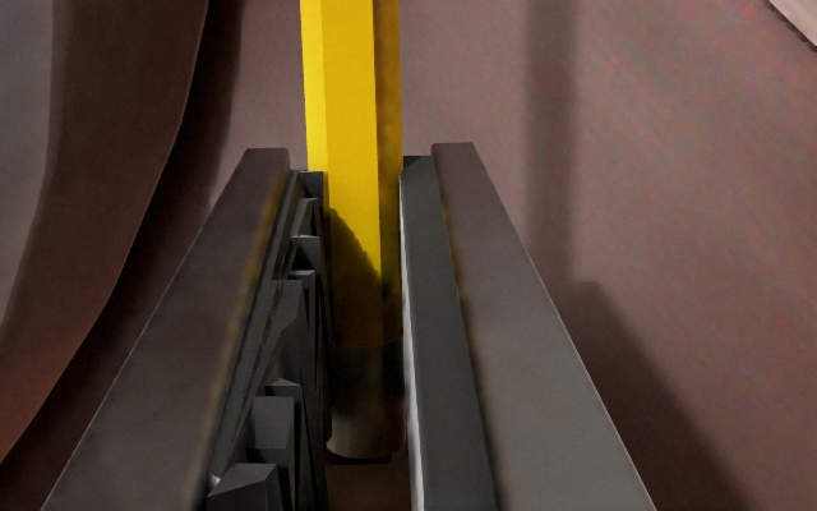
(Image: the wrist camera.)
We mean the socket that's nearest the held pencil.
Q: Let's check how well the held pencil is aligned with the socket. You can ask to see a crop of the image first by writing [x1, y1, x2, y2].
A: [120, 21, 610, 511]
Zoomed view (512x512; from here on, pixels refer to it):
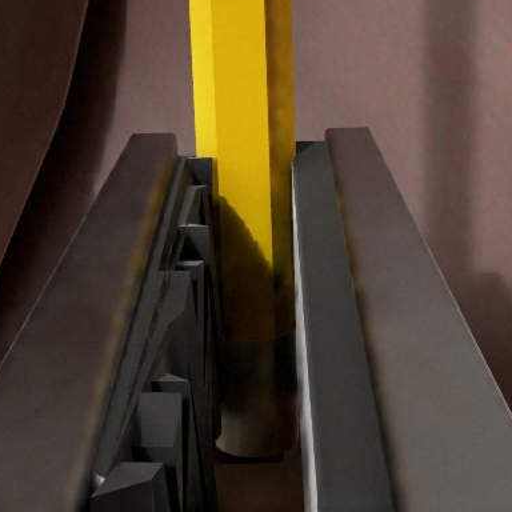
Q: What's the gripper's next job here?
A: Move the held pencil 4.2 mm away from the camera. Then slide it straight in.
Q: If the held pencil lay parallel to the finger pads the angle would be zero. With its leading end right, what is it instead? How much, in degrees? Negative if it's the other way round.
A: 0
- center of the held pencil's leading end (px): (257, 439)
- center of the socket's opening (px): (252, 440)
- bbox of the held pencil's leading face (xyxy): [215, 423, 298, 457]
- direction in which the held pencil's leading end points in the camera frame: [0.03, 0.98, 0.21]
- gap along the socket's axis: 2.0 mm
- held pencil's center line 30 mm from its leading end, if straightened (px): (246, 87)
